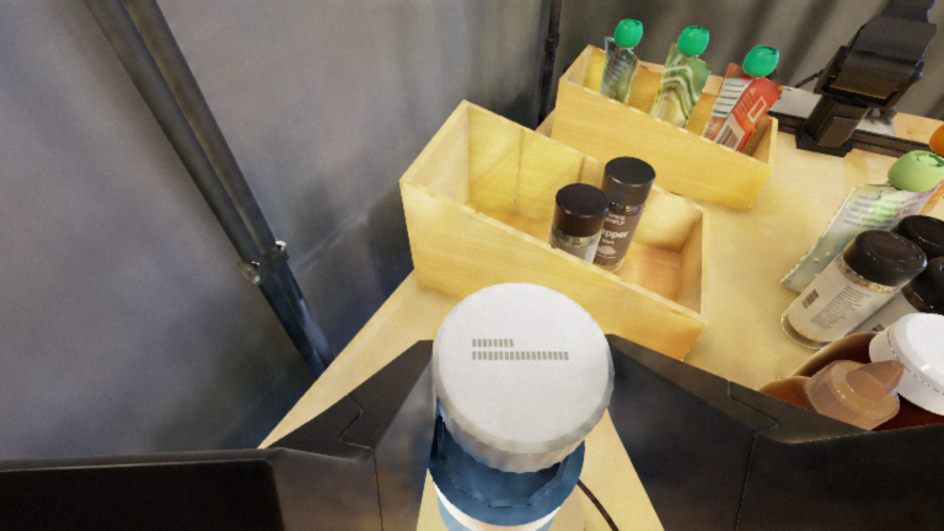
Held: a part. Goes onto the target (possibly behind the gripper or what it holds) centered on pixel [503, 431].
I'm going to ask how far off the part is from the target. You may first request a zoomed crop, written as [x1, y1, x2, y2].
[320, 211, 640, 531]
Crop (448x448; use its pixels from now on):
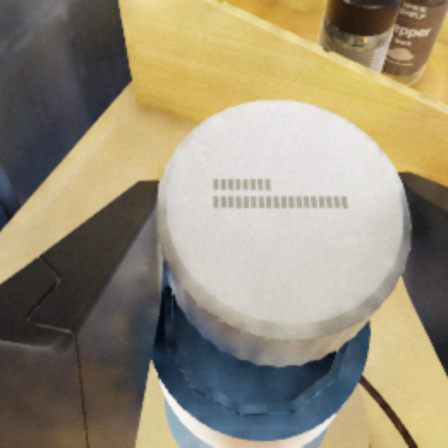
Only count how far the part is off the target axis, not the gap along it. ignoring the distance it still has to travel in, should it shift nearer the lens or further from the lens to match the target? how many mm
nearer the lens, 9.8 mm
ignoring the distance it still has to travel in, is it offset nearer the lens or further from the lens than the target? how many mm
further from the lens, 9.8 mm
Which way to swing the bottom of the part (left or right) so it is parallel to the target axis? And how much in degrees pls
Right, 2°
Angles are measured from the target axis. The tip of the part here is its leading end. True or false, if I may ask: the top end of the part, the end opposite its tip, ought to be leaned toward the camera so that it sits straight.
False
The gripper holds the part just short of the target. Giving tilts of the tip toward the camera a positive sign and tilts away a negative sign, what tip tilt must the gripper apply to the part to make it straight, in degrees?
+5°
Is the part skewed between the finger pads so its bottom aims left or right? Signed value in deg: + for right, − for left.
0
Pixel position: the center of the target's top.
(256, 308)
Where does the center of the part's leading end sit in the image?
(272, 249)
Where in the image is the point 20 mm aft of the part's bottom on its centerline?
(282, 205)
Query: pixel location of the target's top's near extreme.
(241, 414)
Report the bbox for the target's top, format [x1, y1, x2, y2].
[164, 222, 351, 414]
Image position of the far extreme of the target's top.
(269, 222)
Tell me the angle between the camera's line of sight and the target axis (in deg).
20°
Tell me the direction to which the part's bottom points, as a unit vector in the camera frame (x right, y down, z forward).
[0.00, 0.60, 0.80]
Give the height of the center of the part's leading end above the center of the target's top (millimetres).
4.6 mm
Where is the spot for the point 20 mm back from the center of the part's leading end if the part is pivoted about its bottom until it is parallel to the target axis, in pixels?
(280, 196)
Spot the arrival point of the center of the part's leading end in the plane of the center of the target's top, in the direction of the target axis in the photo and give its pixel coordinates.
(270, 260)
